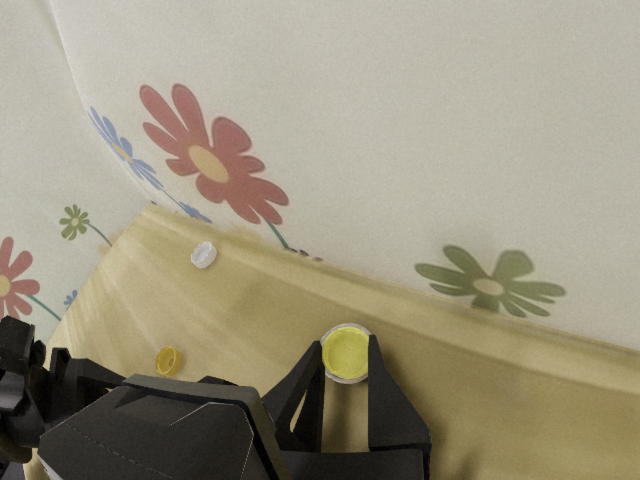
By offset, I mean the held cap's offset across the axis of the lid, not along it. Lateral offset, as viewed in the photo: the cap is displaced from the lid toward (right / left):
Right
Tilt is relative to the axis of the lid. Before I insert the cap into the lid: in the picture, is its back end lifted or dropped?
Dropped
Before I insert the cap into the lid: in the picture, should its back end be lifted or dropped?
Lifted
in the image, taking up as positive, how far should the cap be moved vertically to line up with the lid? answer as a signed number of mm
+6.8 mm
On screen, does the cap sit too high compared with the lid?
No
